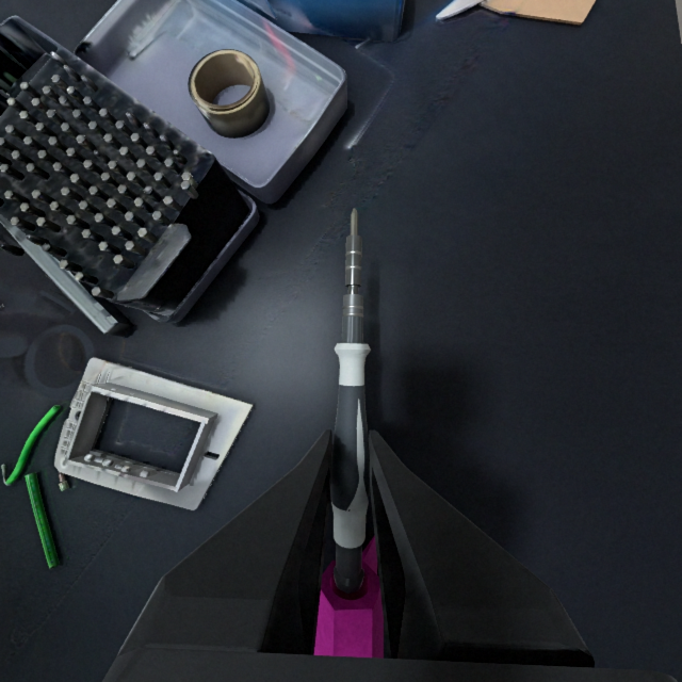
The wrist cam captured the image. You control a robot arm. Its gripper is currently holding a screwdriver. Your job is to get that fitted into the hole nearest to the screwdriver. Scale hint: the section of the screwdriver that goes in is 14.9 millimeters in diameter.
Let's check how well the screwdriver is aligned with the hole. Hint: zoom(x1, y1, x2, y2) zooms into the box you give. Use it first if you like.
zoom(270, 440, 440, 610)
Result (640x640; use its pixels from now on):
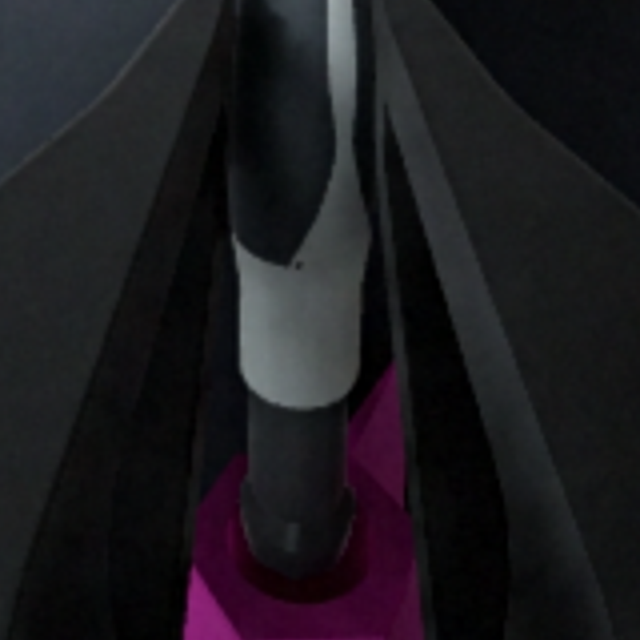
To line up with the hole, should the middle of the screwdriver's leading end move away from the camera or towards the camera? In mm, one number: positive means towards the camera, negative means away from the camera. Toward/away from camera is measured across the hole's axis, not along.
0.2
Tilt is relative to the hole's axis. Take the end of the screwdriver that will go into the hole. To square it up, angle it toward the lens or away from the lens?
Toward the lens
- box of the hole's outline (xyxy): [227, 476, 376, 604]
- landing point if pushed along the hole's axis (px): (296, 533)
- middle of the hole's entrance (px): (301, 535)
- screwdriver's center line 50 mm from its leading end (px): (303, 83)
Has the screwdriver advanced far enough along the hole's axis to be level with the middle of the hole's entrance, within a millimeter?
yes
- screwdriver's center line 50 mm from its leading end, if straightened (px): (304, 70)
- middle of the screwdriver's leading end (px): (296, 527)
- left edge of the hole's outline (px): (227, 530)
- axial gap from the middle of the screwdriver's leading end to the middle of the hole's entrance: 0.6 mm
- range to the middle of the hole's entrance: 15.0 cm
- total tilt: 4°
